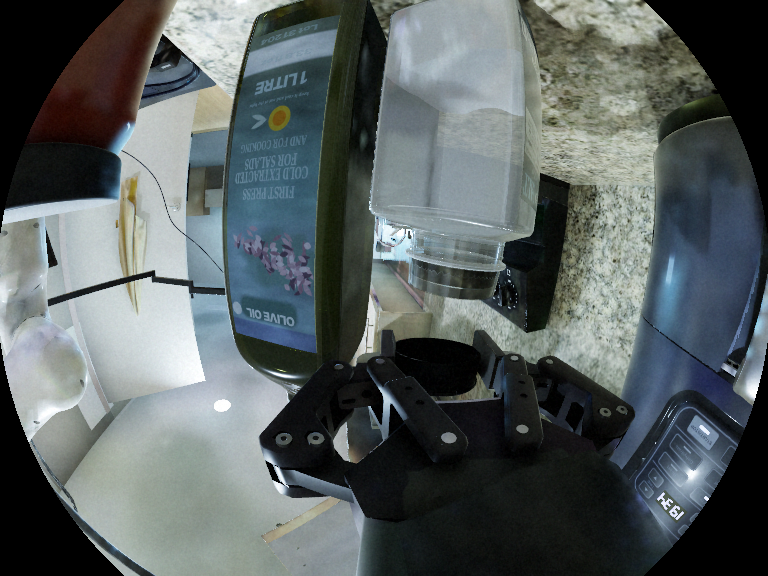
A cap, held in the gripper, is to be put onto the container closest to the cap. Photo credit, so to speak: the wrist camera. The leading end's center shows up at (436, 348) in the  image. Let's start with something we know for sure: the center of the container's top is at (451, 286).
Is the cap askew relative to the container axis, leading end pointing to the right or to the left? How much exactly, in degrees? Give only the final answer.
left, 4 degrees

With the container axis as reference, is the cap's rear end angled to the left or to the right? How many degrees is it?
right, 4 degrees

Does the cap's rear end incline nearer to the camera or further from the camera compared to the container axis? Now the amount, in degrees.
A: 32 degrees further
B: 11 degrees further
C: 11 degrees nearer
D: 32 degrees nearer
C

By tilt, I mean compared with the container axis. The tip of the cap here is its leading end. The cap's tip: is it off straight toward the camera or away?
Away, by 11°.

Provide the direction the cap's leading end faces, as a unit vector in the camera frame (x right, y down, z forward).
[0.07, -1.00, -0.07]

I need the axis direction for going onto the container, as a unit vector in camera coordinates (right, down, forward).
[0.08, -0.96, -0.26]

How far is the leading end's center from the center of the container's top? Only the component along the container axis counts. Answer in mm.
39 mm

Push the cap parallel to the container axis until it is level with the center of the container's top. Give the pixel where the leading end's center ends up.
(446, 286)

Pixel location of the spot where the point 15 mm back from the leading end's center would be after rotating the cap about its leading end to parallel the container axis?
(432, 369)
